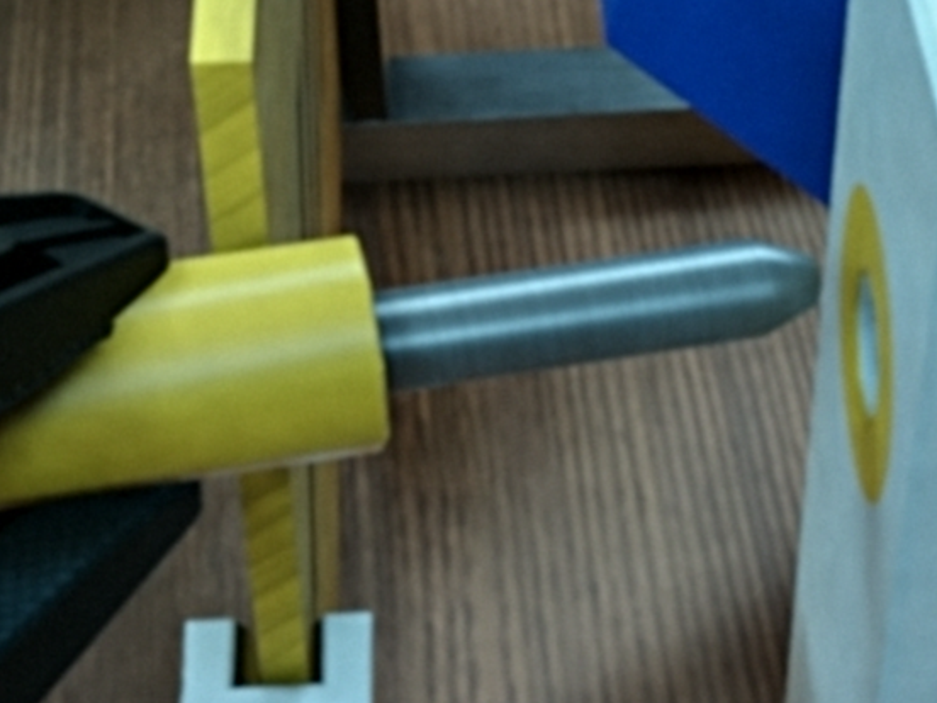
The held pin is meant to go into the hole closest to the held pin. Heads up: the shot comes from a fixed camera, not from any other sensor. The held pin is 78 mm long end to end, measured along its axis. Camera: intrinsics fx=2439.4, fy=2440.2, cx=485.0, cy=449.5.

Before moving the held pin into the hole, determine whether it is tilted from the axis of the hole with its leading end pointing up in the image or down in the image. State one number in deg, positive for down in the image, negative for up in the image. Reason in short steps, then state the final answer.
Leading end at [815, 279]
50 mm back along its center line: [194, 370]
If it were straight, that would be at [192, 312]
The difference has a component of 58.4 px down in the image
At about 12.73 px/mm, that's 58.4 / 12.73 = 4.6 mm
Its back end leans asin(4.6 / 50) = 5° that way, so its leading end points up in the image
So: -5
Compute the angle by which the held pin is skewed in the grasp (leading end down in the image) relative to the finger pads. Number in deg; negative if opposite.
0
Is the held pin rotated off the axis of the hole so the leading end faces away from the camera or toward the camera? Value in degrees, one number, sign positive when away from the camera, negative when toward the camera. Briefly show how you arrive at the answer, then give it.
If it were straight, the held pin would be seen about 82° from end-on
It's seen about 74° from end-on
Its back end leans 82 - 74 = 8° toward the camera, so its leading end points away from the camera
So: 8
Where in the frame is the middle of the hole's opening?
[865, 344]
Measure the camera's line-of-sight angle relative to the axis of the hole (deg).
81 degrees
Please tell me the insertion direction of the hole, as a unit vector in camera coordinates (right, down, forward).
[1.00, -0.05, 0.01]
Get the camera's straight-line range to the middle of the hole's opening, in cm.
19.9 cm
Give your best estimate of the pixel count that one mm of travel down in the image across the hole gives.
12.4
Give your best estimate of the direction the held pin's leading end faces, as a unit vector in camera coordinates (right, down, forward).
[0.98, -0.15, 0.13]
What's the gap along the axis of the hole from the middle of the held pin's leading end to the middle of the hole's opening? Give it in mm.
3.8 mm
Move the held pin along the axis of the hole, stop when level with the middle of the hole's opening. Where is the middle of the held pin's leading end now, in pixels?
[863, 277]
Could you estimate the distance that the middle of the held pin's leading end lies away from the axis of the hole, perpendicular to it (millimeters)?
5.4 mm
